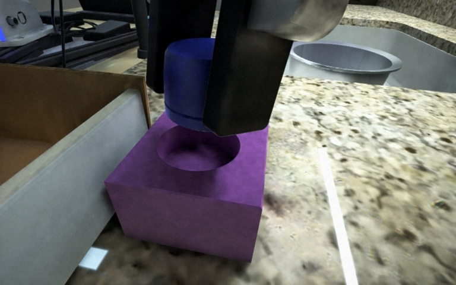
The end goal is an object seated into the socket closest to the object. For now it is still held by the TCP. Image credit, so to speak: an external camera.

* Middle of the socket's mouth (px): (199, 142)
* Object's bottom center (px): (210, 109)
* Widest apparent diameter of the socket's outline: 84 px
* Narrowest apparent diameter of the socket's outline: 49 px
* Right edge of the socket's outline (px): (240, 142)
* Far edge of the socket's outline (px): (199, 121)
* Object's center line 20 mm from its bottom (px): (210, 52)
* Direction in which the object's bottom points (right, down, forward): [-0.04, 0.80, 0.60]
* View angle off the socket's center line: 54°
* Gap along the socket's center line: 14.7 mm
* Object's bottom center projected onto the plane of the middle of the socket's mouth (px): (210, 142)
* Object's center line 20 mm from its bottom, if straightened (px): (210, 52)
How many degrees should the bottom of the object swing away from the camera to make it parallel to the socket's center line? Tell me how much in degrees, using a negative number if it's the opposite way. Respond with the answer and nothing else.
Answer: 0
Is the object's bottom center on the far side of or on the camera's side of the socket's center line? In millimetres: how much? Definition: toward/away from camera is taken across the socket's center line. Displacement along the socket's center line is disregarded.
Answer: Far side, 0.4 mm
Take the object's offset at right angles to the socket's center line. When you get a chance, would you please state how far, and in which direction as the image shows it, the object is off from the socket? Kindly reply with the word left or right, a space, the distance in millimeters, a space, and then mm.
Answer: right 4.5 mm
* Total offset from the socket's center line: 4.5 mm
